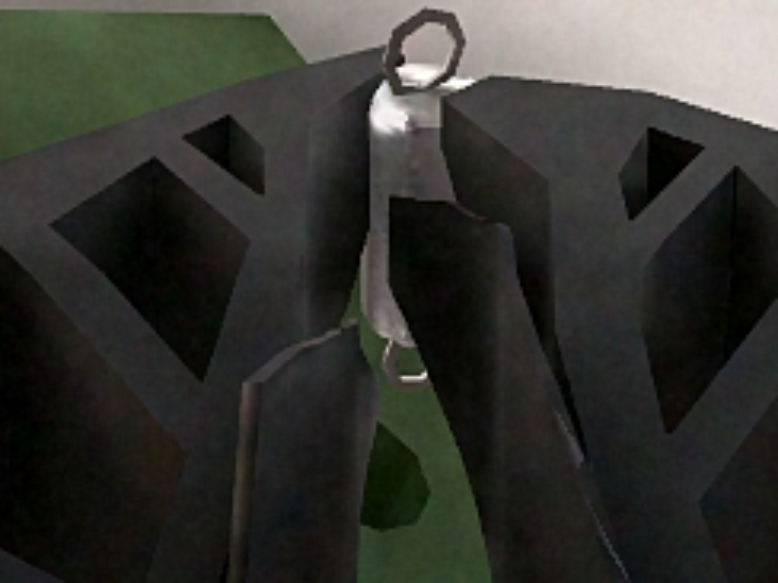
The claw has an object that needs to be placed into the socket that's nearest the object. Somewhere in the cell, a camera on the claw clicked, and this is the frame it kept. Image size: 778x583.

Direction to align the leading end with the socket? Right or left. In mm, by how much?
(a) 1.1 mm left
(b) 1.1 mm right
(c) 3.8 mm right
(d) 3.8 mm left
a
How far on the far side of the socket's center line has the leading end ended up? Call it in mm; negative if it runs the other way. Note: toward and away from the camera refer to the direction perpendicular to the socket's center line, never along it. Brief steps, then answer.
Leading end at [422, 390], socket at [358, 466]
Gap along the axis ≈ 4.0 mm
Pushed straight in, it lands at [395, 438]
Its miss has a component of 43.5 px away from the camera
Scale that way ≈ 10.15 px/mm
Offset = 43.5 / 10.15 = 4.3 mm
=> 4.3
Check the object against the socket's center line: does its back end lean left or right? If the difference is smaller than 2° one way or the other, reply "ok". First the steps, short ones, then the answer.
Leading end at [422, 390]
20 mm back along its center line: [423, 105]
If it were straight, that would be at [564, 137]
The difference has a component of 138.2 px left
At about 16.81 px/mm, that's 138.2 / 16.81 = 8.2 mm
Its back end leans asin(8.2 / 20) = 24° that way, so its leading end points right
=> left
